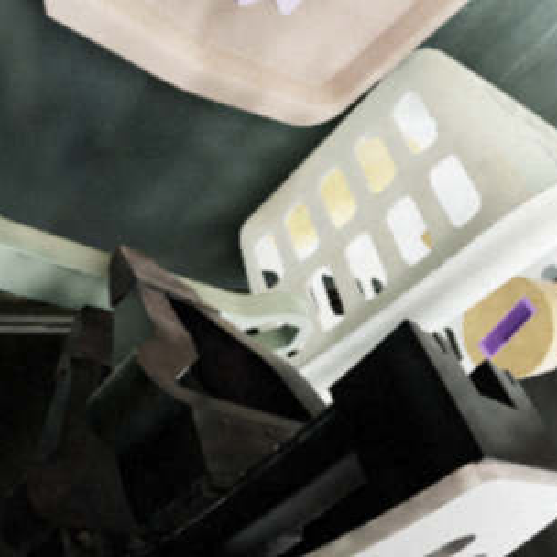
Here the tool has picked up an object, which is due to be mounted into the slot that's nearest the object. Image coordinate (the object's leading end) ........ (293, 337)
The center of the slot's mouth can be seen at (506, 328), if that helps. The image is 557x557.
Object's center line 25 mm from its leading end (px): (248, 325)
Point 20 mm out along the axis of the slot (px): (493, 329)
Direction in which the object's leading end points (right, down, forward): [0.77, 0.30, 0.56]
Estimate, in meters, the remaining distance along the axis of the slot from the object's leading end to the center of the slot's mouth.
Hard to tell at this size: about 0.1760 to 0.2170 m. A closer look would settle it.
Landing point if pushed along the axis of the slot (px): (500, 327)
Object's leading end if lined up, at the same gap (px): (302, 339)
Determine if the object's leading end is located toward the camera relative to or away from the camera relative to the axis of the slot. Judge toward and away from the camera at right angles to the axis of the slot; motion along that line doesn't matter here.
Away
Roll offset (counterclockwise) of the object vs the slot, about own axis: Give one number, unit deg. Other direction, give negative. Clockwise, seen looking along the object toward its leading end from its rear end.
-13.5
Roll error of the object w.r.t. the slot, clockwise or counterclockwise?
Clockwise
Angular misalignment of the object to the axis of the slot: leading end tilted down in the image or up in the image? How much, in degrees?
10.8° down
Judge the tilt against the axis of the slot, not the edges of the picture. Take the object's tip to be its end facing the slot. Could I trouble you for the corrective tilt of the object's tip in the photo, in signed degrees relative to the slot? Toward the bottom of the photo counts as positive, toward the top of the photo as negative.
-10.8°
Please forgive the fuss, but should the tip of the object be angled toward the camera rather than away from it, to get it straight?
Yes
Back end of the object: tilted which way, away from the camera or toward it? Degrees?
Toward the camera, 2.5°
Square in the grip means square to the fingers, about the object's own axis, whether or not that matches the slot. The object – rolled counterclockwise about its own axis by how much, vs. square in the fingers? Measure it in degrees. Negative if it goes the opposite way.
-13.7
